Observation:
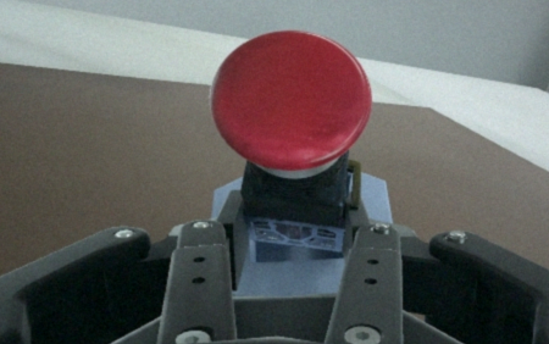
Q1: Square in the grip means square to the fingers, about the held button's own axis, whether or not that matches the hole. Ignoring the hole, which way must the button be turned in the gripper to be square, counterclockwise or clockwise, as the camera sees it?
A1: It must be turned counterclockwise in the gripper.

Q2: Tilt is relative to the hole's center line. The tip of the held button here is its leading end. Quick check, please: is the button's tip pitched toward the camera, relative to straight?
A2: No

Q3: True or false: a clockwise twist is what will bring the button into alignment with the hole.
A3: False
